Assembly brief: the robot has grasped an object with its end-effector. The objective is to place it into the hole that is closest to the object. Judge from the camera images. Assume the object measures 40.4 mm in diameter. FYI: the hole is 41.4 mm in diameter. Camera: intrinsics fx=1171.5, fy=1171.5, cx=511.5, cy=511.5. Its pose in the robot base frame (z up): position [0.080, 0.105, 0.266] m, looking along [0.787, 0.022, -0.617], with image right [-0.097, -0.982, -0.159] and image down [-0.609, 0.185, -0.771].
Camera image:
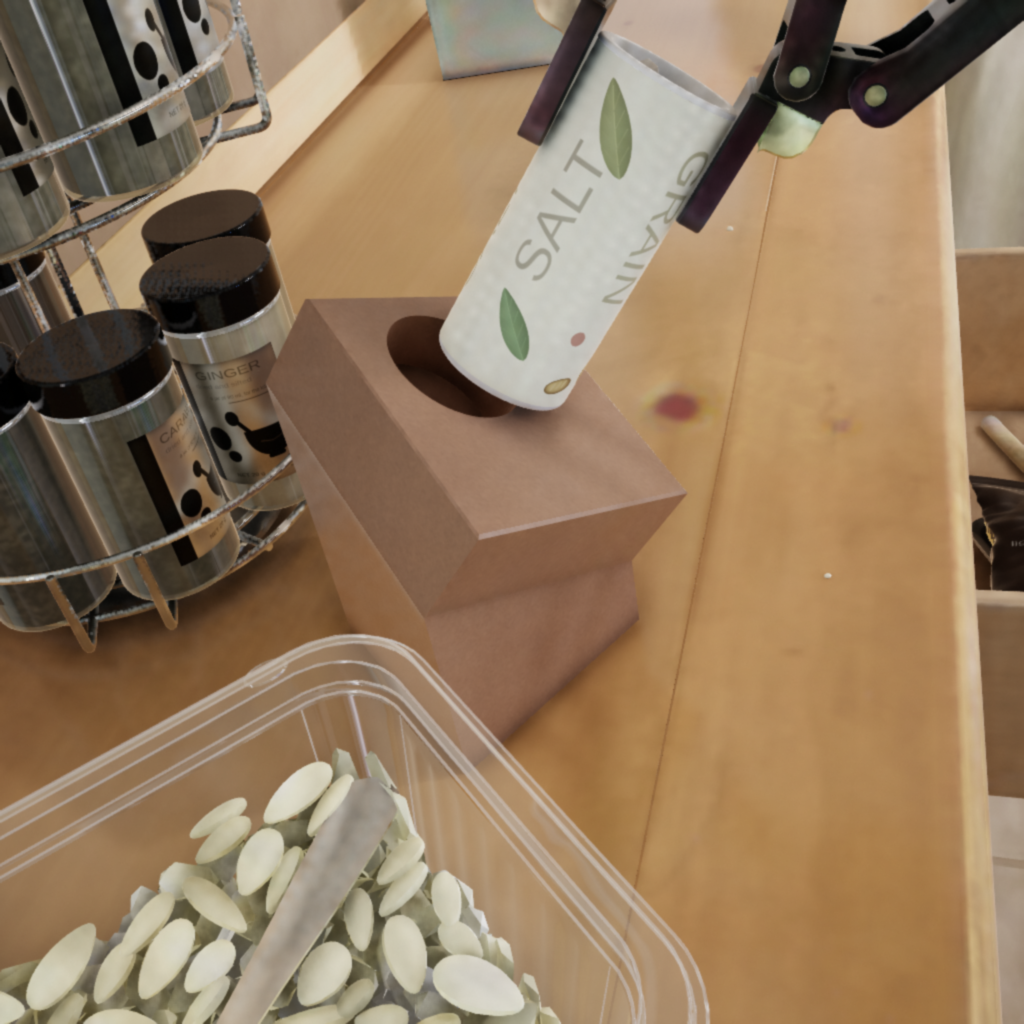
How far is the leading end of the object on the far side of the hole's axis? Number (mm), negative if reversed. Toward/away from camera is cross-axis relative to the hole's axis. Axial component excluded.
+5.3
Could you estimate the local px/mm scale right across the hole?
3.6
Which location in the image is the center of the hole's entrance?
(454, 365)
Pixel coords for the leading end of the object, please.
(500, 370)
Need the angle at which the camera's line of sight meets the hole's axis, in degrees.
58
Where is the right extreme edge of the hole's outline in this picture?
(517, 404)
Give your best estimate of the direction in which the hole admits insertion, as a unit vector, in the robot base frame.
[0.11, 0.59, -0.80]
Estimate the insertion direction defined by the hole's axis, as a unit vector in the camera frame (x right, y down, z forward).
[-0.47, 0.66, 0.59]
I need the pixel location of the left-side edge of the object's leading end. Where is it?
(438, 335)
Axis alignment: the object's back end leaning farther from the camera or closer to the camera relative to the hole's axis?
Farther
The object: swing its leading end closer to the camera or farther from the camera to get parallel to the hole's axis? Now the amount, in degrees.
9° farther
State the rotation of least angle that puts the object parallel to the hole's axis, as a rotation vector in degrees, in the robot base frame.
[-1, -8, -6]
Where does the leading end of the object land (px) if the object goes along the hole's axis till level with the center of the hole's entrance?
(494, 378)
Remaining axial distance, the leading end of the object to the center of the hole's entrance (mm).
3.2 mm
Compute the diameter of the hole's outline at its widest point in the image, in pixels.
148
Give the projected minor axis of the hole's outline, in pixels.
78
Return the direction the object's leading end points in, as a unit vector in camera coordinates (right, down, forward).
[-0.47, 0.76, 0.45]
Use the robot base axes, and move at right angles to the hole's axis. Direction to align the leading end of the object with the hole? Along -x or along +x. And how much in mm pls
1.1 mm -x
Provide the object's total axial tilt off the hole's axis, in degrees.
10
